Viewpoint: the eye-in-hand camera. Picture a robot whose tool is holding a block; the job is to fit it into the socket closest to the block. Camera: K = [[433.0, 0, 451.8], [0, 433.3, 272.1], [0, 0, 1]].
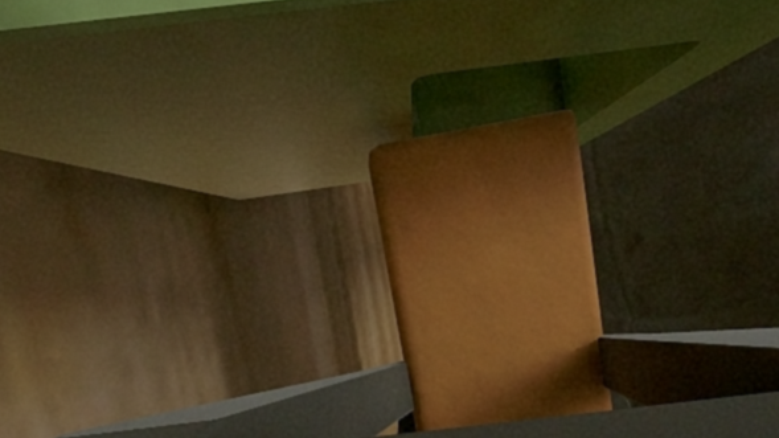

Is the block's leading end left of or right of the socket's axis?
left
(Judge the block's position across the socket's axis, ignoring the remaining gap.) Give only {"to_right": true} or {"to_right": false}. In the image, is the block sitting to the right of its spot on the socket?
{"to_right": false}
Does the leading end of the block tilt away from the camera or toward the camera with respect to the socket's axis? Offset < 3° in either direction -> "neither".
neither
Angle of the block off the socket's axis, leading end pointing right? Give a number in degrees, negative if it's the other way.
0
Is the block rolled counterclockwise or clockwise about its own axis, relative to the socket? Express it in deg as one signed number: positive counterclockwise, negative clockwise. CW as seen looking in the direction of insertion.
10
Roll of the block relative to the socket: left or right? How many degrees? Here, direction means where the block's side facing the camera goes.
left, 10°
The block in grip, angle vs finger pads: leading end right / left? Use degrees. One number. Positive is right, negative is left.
0
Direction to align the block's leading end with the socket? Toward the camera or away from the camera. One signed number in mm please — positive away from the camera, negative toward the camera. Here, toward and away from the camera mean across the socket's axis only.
-12
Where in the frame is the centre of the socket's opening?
[516, 113]
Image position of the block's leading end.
[472, 146]
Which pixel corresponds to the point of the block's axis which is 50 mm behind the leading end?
[502, 340]
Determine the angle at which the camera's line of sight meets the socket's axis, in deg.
77°
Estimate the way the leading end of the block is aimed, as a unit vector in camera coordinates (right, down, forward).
[-0.16, -0.98, -0.12]
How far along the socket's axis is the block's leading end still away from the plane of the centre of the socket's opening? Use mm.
3 mm
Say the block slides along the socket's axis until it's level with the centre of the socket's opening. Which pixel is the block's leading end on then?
[471, 134]
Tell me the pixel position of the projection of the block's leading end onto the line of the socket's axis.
[518, 128]
